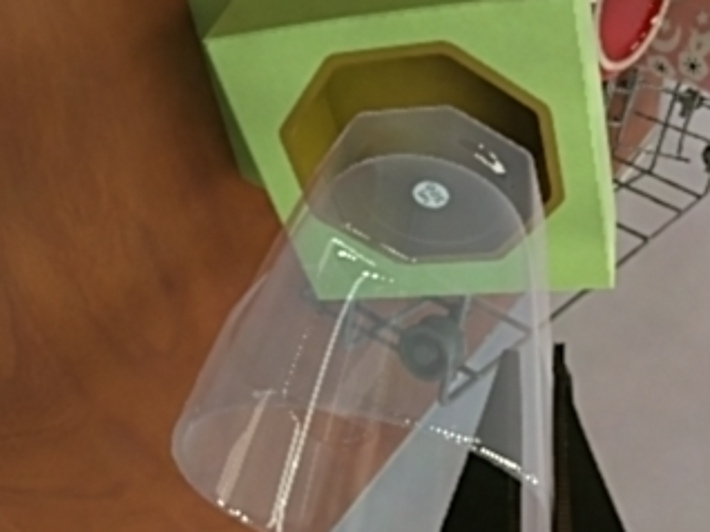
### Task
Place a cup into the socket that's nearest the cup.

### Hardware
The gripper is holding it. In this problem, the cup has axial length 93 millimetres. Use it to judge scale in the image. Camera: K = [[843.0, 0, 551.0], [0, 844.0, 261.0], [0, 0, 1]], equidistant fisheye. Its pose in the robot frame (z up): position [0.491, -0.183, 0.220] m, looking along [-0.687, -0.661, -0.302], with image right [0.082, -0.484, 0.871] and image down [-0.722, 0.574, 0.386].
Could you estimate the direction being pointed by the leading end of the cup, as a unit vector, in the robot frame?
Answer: [0.11, -0.90, -0.42]
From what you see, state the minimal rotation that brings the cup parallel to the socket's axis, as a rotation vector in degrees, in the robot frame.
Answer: [0, 2, -4]
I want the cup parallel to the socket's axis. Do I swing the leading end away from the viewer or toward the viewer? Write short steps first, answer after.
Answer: If it were straight, the cup would be seen about 42° from end-on
It's seen about 46° from end-on
Its rear end leans 46 - 42 = 4° away from the viewer, so its leading end points toward the viewer
Final answer: Away
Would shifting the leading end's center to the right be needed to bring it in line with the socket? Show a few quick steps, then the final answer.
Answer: Leading end at [431, 189], socket at [420, 165]
Gap along the axis ≈ 9.2 mm
Pushed straight in, it lands at [437, 168]
Its miss has a component of 17.0 px to the right
Scale that way ≈ 3.51 px/mm
Offset = 17.0 / 3.51 = 4.8 mm
Final answer: No
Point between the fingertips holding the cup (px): [534, 375]
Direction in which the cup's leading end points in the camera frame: [0.08, -0.76, 0.64]
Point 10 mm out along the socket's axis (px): [414, 188]
